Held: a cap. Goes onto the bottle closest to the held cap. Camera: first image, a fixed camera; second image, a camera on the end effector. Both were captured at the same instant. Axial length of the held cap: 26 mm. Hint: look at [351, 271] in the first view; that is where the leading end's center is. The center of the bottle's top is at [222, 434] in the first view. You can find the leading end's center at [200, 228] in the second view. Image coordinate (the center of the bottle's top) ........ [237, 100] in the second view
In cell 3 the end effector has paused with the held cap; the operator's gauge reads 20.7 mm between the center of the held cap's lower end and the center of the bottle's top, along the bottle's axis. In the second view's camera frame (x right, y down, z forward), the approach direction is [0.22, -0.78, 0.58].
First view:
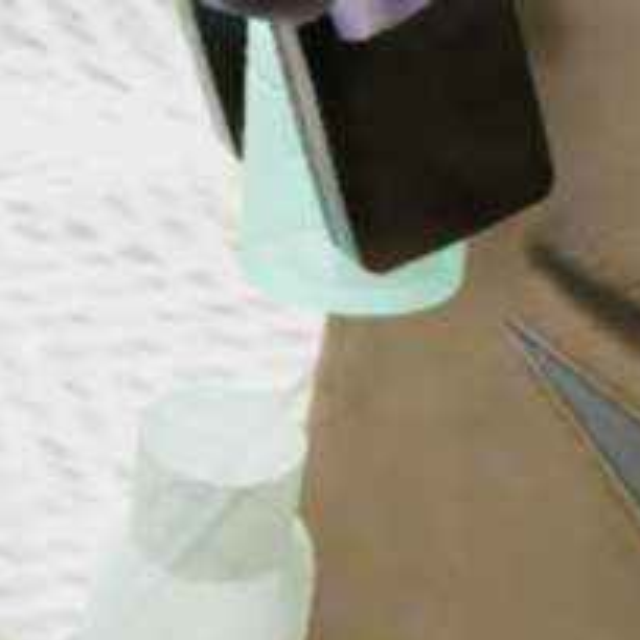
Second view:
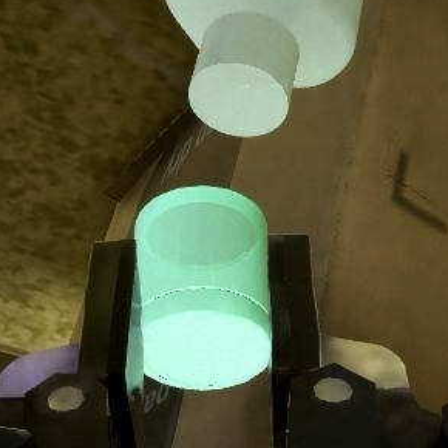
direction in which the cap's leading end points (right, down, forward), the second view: [0.02, -0.80, 0.60]
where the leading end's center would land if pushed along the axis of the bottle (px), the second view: [223, 141]

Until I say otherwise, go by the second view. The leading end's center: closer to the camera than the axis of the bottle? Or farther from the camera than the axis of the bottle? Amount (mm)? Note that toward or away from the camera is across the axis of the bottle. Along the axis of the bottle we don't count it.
farther, 11 mm

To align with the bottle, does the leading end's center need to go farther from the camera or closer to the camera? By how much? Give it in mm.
closer, 11 mm
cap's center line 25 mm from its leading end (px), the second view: [202, 350]

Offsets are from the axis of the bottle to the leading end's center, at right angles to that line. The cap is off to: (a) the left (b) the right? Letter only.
a

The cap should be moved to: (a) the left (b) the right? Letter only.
b

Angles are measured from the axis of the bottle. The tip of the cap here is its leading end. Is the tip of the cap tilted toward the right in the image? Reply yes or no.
no

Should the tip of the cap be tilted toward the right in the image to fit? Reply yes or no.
yes
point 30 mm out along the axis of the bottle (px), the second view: [204, 232]
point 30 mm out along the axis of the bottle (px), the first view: [253, 186]
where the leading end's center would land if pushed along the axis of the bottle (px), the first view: [325, 436]
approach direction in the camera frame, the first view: [-0.20, 0.71, 0.67]

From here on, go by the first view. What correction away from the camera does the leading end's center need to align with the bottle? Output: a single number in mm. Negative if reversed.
-2

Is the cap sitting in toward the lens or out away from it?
out
